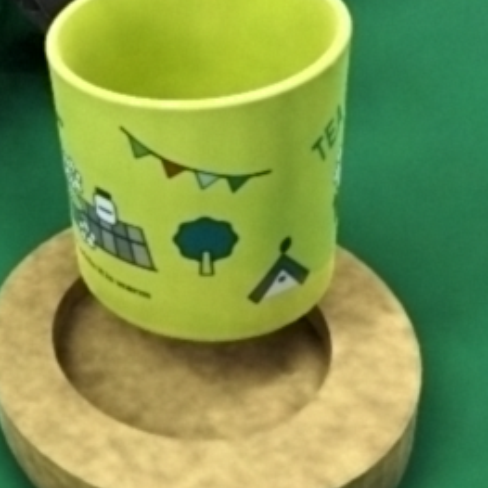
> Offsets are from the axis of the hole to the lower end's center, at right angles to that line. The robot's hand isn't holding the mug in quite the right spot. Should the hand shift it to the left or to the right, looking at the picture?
It should shift it to the left.

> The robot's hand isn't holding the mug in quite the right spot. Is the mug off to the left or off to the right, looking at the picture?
It's off to the right.

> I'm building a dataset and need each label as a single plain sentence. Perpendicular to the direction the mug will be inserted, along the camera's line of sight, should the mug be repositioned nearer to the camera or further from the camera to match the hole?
It should be repositioned nearer to the camera.

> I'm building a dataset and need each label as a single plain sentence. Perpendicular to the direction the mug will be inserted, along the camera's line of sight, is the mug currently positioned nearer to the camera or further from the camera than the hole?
It is positioned further from the camera.
